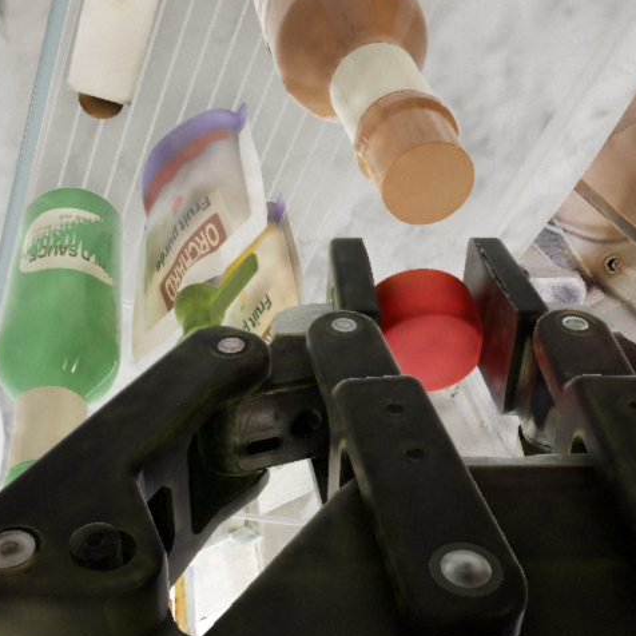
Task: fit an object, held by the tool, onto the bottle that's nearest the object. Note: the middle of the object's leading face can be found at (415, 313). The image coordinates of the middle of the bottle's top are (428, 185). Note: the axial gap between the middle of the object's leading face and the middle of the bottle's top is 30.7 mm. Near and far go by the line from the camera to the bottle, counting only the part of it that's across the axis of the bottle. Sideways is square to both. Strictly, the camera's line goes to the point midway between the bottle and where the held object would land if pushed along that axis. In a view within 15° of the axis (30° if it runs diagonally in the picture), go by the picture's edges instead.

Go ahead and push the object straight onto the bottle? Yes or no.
No. Tilt the object's tail end 8° right, pivoting on its leading end. Move the object 14.1 mm right and 6.9 mm toward the camera. Then slide it straight on.
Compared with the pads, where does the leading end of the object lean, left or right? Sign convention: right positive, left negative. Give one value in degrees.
1
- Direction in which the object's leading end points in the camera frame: [-0.03, -0.69, 0.72]
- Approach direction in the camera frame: [-0.15, -0.64, 0.76]
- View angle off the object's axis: 45°
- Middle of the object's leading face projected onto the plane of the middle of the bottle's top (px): (383, 232)
